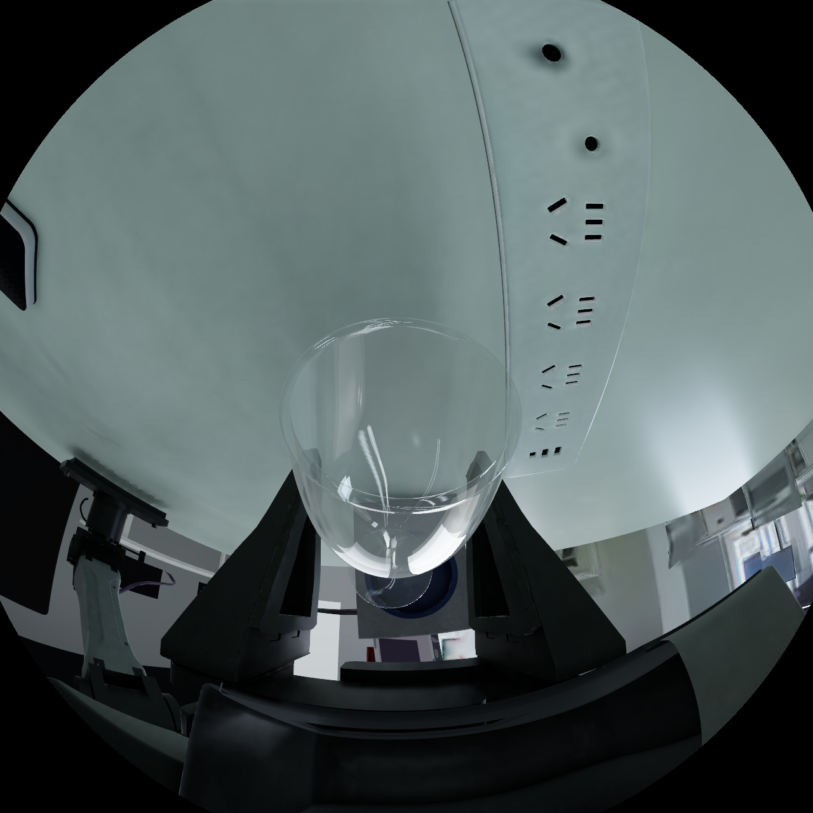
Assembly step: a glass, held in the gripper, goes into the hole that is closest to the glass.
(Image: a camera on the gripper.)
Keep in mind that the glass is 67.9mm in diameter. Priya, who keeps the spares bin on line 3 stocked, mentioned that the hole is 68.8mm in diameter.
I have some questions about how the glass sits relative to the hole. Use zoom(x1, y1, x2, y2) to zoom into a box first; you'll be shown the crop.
zoom(210, 350, 510, 650)
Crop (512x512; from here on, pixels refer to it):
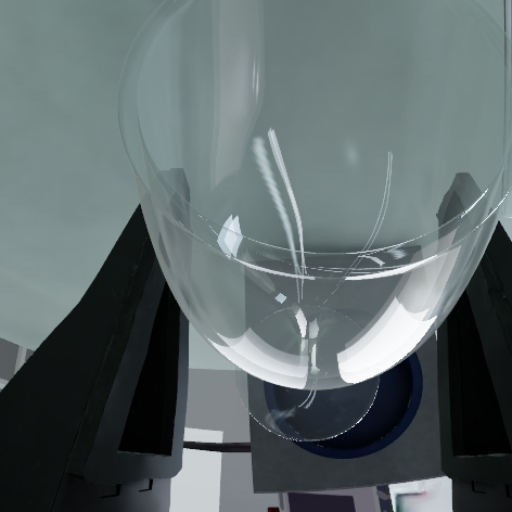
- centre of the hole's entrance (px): (343, 382)
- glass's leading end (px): (307, 372)
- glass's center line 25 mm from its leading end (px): (308, 364)
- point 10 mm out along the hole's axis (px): (342, 380)
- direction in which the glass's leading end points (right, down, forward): [-0.06, 0.63, 0.78]
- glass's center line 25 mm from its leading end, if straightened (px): (302, 364)
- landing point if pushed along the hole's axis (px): (309, 376)
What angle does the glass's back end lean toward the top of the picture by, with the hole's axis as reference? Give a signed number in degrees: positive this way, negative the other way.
1
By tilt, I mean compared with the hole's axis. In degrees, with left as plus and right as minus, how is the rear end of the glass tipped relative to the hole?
-6°
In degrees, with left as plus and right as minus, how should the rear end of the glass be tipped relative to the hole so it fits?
+6°
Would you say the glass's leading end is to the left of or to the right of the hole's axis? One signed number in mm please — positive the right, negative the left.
-16
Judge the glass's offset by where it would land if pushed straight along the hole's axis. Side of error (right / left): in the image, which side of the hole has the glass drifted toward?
Left
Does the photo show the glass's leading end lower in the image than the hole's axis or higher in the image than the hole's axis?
higher
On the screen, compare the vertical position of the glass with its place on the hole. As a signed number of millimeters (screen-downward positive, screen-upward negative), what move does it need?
+3 mm
